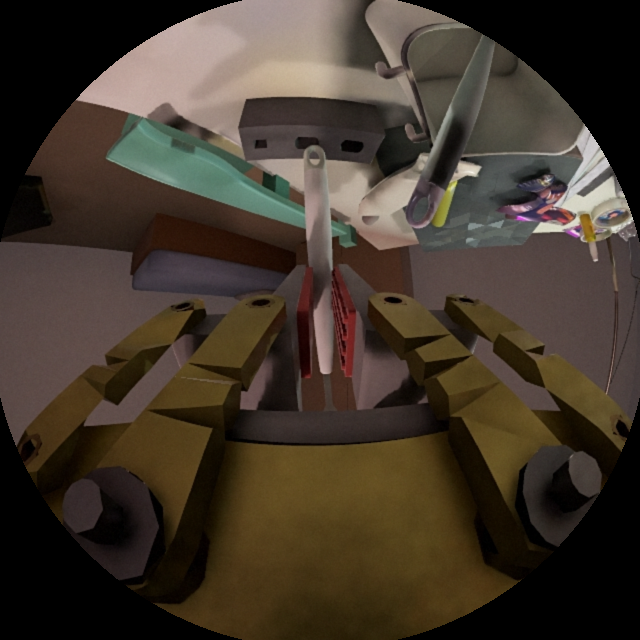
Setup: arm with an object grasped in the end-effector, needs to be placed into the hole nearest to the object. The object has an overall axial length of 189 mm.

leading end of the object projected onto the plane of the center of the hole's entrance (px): [313, 135]
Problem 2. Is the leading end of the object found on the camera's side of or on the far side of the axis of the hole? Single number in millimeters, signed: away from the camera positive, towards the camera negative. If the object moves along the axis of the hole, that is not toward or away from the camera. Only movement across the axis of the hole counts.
-7.8
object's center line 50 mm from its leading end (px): [317, 210]
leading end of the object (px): [313, 146]
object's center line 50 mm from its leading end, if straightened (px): [316, 209]
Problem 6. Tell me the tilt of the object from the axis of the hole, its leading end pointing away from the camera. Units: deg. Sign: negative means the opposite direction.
-1
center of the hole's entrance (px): [306, 143]
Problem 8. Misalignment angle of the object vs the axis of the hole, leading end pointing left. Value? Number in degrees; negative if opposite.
1
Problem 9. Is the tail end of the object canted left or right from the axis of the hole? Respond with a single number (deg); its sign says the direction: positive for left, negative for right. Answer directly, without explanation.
-1
